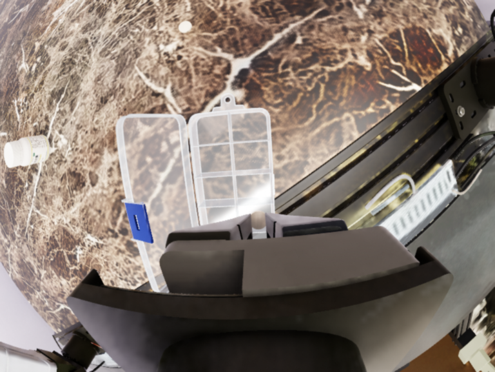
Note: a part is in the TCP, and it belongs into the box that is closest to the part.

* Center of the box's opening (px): (253, 189)
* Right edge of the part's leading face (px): (267, 218)
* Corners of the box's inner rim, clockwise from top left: (233, 175), (272, 173), (273, 203), (235, 205)
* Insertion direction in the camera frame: [0.03, -0.25, 0.97]

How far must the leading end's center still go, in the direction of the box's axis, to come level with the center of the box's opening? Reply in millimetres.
Unclear at this size: roughly 18 to 36 mm. A closer look would settle it.
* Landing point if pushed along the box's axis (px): (257, 202)

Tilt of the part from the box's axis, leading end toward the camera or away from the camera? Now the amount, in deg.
Unclear from this view: probably between 14 degrees toward and 25 degrees away. A closer look or another angle would help.

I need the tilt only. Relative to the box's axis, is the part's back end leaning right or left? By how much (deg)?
Hard to tell from this view: somewhere between 10 degrees left and 28 degrees right. I'd look again from closer, or from another side.

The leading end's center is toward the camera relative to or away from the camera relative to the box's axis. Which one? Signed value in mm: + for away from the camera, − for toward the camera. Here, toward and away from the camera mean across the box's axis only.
10.2

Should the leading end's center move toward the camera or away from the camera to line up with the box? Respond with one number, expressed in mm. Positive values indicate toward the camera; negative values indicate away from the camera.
10.2

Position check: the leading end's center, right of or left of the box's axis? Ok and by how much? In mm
Right, 3.0 mm
